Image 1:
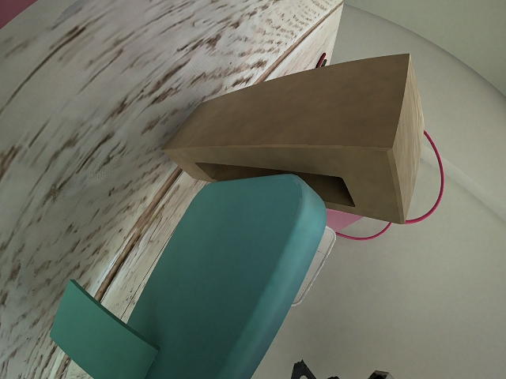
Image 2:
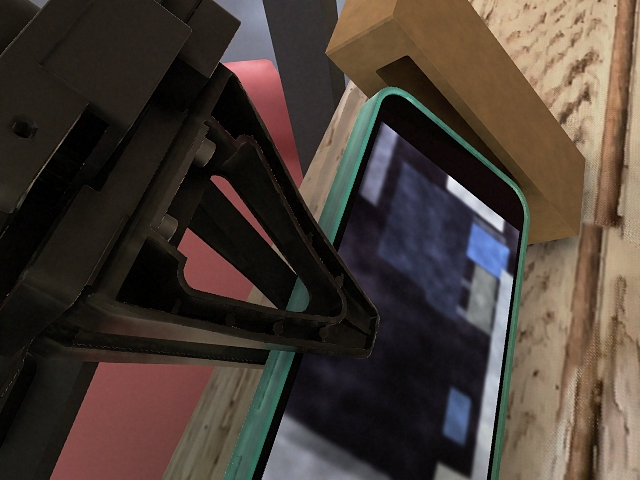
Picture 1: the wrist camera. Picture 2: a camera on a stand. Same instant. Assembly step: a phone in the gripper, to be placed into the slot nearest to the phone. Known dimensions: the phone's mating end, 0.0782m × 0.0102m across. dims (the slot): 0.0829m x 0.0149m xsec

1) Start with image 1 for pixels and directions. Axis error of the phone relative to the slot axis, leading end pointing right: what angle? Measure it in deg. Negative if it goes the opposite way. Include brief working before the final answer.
Leading end at (247, 185)
50 mm back along its center line: (185, 303)
If it were straight, that would be at (176, 296)
The difference has a component of 10.9 px right
At about 2.79 px/mm, that's 10.9 / 2.79 = 3.9 mm
Its rear end leans asin(3.9 / 50) = 4° that way, so its leading end points left
Answer: -4
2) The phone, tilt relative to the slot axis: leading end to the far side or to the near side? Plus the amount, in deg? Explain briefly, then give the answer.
If it were straight, the phone would be seen about 73° from end-on
It's seen about 71° from end-on
Its rear end leans 73 - 71 = 2° to the near side, so its leading end points to the far side
Answer: 2° to the far side
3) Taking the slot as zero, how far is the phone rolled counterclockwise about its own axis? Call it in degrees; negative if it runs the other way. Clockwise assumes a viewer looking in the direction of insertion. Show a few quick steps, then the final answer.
Across its leading end, its midline runs from (238, 178) to (257, 192)
Matched to the slot, that would run from (239, 178) to (255, 192)
So it's rolled about 11° counterclockwise
Answer: 11
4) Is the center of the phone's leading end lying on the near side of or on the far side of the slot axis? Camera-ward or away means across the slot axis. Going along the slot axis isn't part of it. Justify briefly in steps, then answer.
Image 1: leading end at (247, 185), slot at (252, 177)
Image 2: leading end at (454, 144), slot at (457, 137)
Let g be the gap along the axis, d the offset away from image 1's camera, and s the offset to the right in image 1
s ≈ 0.3 mm
In image 1 it looks 3.4 mm out along the axis: 0.94 g + 0.34 d = 3.4
In image 2 it looks -0.7 mm across the axis (right is positive): 0.98 d + 0.21 s = -0.7
Solving: g = 3.9 mm, d = -0.8 mm
Answer: Near side
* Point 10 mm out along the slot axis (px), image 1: (238, 198)
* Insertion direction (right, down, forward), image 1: [0.52, -0.80, 0.30]
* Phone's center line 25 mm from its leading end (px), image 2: (442, 194)
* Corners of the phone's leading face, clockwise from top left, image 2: (381, 99), (400, 84), (521, 186), (500, 196)
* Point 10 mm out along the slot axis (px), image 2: (453, 158)
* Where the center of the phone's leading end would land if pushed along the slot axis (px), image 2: (455, 136)
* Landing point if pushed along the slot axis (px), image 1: (253, 177)
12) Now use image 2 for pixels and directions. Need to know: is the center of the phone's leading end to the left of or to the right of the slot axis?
Left
